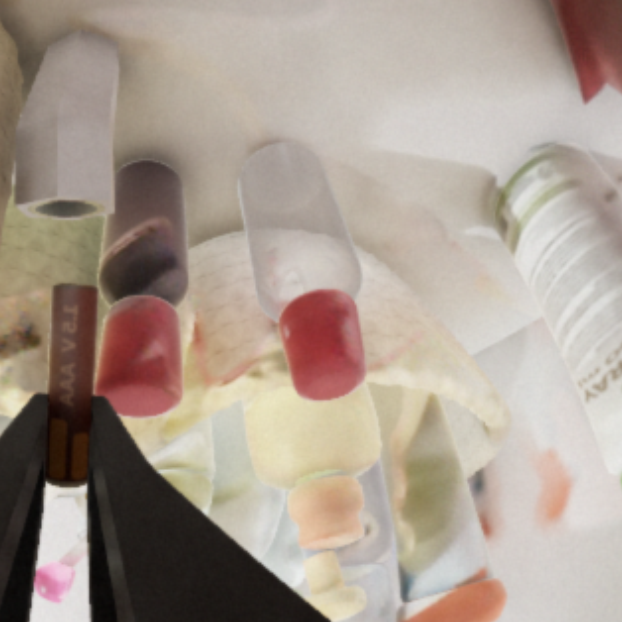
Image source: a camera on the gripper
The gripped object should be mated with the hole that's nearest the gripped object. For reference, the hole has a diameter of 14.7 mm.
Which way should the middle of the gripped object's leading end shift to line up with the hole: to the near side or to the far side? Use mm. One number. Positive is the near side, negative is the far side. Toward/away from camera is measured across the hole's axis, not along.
-6.7
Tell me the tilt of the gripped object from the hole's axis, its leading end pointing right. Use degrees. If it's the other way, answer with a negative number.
3
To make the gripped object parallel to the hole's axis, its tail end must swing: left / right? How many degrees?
right, 3°
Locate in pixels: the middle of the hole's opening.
(66, 209)
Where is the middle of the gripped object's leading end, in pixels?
(75, 285)
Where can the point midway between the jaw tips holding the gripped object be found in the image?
(69, 415)
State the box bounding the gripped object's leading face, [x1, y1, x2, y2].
[51, 283, 98, 287]
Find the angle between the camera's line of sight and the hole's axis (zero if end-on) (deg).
77°
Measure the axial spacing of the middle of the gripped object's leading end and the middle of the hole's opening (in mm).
18.4 mm
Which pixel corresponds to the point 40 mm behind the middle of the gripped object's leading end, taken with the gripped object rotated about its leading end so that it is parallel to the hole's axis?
(77, 467)
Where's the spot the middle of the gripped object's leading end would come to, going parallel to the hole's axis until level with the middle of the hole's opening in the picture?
(74, 202)
